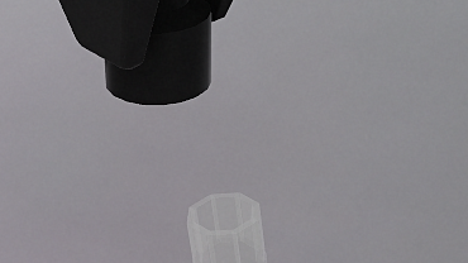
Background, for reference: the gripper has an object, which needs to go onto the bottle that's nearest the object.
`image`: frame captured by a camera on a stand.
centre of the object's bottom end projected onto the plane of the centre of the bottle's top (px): (179, 217)
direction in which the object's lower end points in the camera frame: [0.08, 0.85, 0.52]
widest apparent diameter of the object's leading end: 105 px
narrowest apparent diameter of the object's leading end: 49 px
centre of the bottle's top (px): (222, 213)
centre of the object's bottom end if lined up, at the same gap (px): (205, 75)
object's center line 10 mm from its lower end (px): (155, 28)

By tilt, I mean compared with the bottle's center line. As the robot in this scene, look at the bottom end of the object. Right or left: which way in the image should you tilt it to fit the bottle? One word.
right

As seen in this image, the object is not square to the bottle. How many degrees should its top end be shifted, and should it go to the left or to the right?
6 degrees, to the left
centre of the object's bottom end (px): (158, 81)
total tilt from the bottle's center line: 6°
